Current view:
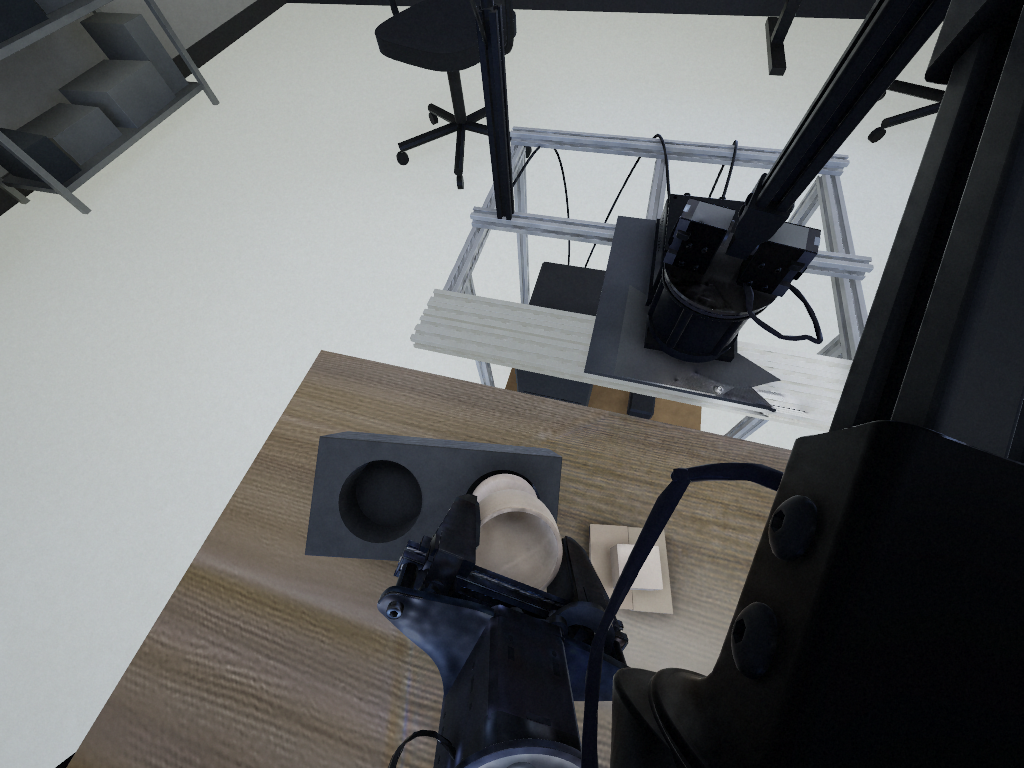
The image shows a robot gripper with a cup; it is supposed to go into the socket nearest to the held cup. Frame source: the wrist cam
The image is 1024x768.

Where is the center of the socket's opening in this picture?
(502, 510)

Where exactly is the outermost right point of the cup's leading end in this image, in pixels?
(537, 505)

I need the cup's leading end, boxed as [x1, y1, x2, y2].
[469, 473, 537, 540]

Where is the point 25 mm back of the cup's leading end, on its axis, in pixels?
(507, 524)

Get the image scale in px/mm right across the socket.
1.5

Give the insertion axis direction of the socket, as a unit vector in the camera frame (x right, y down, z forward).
[-0.08, 0.06, 0.99]

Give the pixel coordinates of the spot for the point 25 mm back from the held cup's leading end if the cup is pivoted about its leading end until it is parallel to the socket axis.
(506, 518)

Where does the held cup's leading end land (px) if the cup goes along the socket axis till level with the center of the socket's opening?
(502, 501)

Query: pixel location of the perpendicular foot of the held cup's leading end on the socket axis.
(503, 516)

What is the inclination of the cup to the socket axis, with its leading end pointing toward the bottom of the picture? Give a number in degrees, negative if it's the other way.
-8

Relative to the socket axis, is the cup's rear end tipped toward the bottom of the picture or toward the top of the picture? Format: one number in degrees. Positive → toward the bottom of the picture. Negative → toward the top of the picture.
8

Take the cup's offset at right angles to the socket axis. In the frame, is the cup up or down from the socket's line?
It's up from the line in the frame.

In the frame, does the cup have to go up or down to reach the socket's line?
It has to go down in the frame.
